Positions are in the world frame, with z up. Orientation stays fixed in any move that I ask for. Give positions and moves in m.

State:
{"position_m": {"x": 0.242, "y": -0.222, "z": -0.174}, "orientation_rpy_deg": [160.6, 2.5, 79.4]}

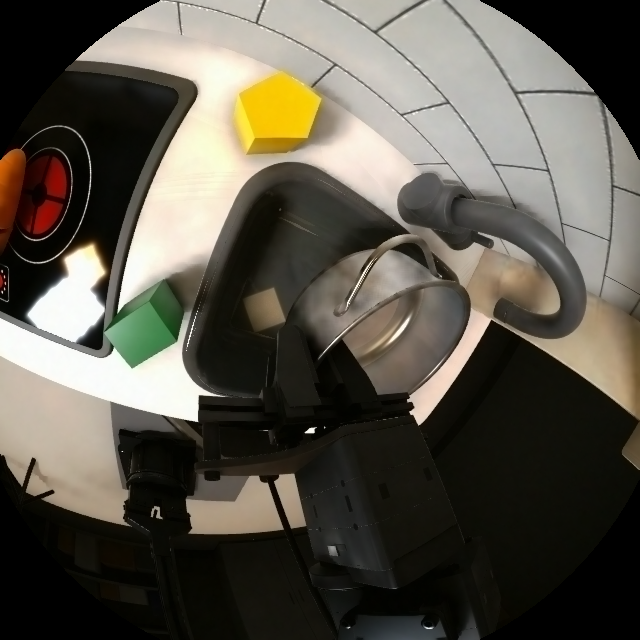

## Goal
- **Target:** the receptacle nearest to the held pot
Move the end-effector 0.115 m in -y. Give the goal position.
{"x": 0.242, "y": -0.337, "z": -0.174}
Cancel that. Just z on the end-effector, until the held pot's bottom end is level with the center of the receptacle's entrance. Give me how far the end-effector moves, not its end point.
{"x": 0.000, "y": 0.000, "z": -0.013}
